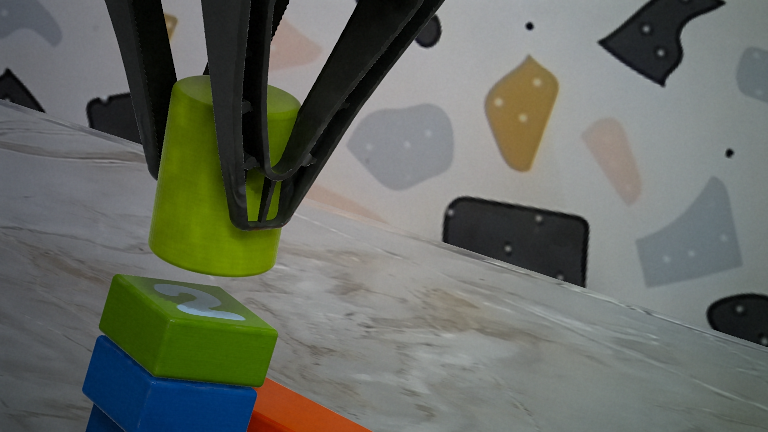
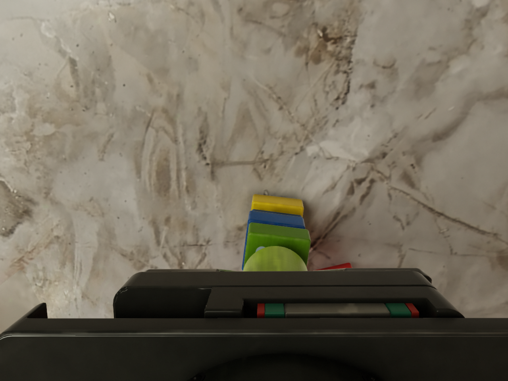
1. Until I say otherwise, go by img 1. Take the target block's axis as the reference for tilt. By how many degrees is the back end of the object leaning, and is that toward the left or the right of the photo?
7°, toward the left.
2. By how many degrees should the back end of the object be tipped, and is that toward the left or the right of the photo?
7°, toward the right.
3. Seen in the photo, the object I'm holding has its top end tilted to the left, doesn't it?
Yes
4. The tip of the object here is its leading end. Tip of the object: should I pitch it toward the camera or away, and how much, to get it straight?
Toward, 5°
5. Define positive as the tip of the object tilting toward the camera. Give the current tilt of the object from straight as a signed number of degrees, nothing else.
-5
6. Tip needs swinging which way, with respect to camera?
Toward the camera.
